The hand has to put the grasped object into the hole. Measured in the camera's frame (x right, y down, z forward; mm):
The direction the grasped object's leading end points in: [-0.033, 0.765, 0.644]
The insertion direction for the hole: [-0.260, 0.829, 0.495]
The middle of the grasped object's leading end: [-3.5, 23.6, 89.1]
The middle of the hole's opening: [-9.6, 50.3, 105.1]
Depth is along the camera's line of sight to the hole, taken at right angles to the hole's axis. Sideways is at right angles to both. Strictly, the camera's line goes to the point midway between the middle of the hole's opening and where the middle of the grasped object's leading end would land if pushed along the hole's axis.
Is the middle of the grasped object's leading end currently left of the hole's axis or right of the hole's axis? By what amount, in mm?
2 mm left

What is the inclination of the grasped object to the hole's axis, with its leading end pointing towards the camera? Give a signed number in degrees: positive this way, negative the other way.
-12

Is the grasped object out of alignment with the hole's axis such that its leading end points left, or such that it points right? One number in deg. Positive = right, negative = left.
11

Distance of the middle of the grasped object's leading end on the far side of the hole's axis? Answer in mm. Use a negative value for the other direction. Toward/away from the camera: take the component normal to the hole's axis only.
-1
